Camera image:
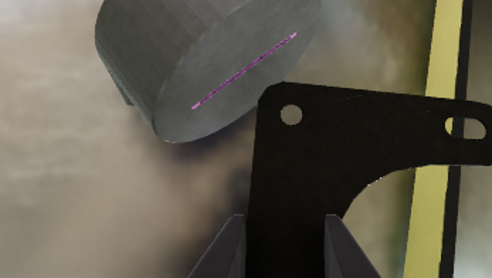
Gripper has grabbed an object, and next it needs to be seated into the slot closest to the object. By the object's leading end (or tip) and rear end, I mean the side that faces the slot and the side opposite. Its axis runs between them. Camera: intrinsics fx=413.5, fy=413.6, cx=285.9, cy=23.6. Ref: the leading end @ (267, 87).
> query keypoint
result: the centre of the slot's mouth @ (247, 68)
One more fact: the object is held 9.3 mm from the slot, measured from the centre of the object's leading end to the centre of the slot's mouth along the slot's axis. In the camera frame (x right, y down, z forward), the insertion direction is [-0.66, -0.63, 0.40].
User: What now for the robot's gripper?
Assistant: It's lined up and straight, so slide it straight in.
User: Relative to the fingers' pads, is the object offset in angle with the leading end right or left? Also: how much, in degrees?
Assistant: 41 degrees left
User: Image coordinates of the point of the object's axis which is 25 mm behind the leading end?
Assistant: (323, 149)
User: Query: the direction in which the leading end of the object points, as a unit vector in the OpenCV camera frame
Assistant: [-0.65, -0.64, 0.40]
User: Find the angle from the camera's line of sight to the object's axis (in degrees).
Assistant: 71
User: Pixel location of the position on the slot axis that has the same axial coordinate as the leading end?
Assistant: (266, 88)
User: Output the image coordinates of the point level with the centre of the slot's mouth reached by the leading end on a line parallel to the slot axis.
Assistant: (248, 66)
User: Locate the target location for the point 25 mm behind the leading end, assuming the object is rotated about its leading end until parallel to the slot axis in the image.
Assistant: (324, 148)
